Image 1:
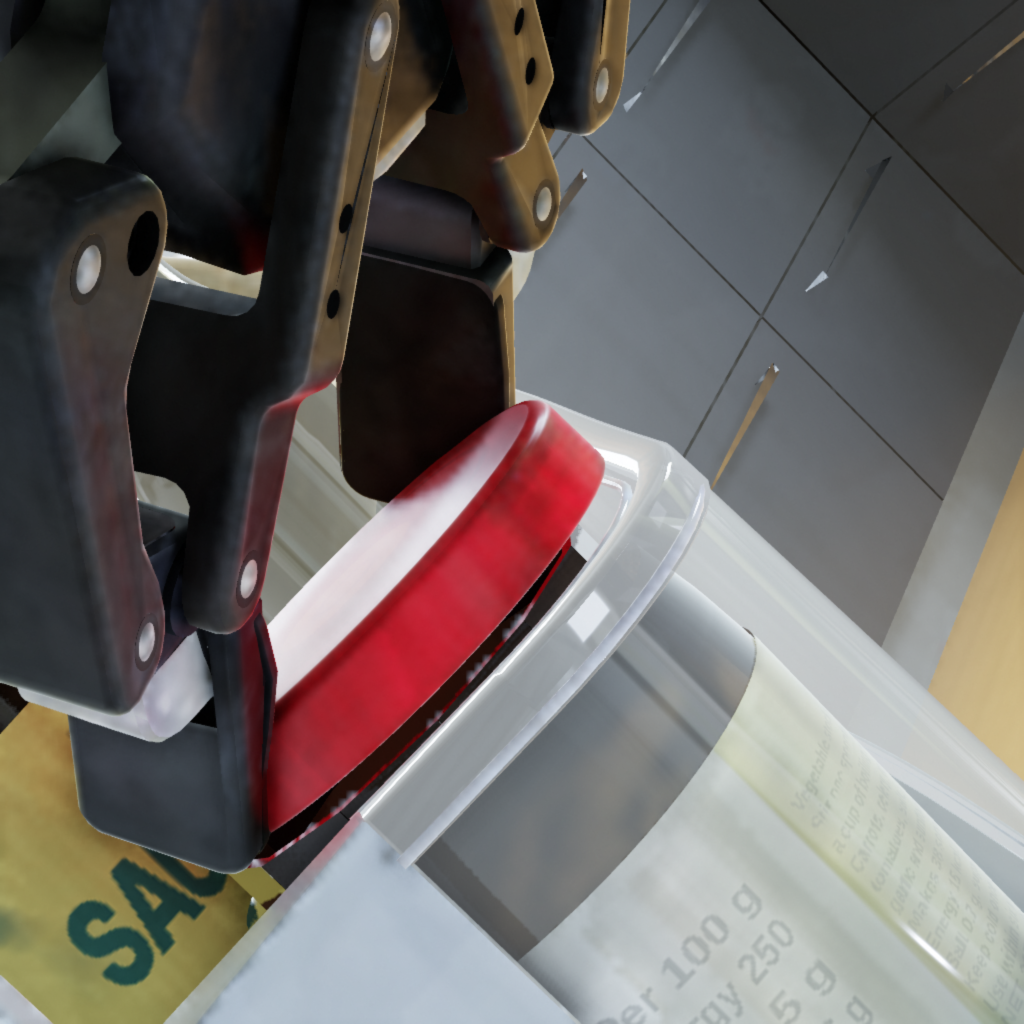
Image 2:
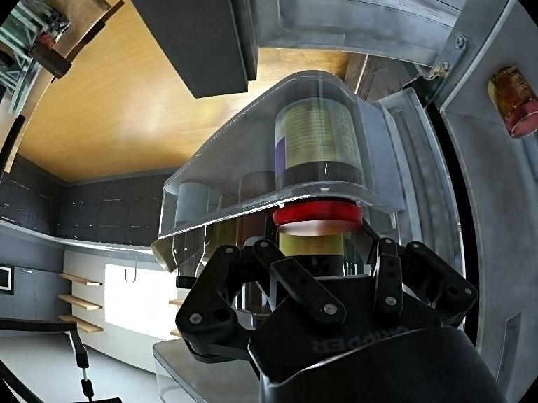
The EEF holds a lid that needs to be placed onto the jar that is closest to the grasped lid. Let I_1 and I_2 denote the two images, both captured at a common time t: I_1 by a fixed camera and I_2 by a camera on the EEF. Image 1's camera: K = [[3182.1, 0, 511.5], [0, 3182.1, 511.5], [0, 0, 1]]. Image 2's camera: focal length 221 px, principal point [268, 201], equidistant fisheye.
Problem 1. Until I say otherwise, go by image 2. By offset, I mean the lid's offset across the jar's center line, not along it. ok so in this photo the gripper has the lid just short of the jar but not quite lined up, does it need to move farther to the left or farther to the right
farther to the right
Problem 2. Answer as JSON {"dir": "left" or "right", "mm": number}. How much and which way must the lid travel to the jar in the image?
{"dir": "right", "mm": 3.0}
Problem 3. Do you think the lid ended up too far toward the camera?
Yes
